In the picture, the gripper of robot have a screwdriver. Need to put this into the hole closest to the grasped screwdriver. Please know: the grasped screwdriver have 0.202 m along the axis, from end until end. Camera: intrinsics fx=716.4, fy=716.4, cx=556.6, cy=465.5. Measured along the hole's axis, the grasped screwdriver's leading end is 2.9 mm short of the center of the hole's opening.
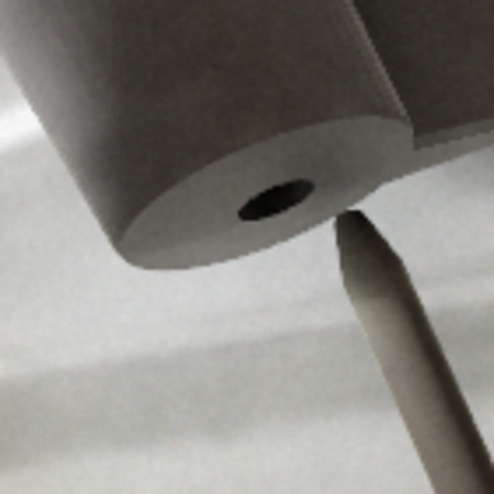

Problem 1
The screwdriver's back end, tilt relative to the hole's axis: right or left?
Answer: Left

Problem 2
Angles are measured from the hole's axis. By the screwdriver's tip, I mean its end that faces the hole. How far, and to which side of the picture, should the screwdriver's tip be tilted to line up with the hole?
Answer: 4° to the left

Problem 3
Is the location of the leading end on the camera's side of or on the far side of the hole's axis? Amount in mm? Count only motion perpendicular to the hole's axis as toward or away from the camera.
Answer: Far side, 4.5 mm

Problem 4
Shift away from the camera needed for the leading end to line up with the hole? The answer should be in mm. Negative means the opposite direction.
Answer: -4.5

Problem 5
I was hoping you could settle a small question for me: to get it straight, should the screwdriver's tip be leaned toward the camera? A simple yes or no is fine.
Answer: Yes
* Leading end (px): (348, 218)
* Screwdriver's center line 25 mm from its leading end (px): (449, 448)
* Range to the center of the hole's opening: 7.4 cm
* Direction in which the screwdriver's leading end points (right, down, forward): [-0.41, -0.91, 0.10]
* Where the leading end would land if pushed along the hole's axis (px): (334, 191)
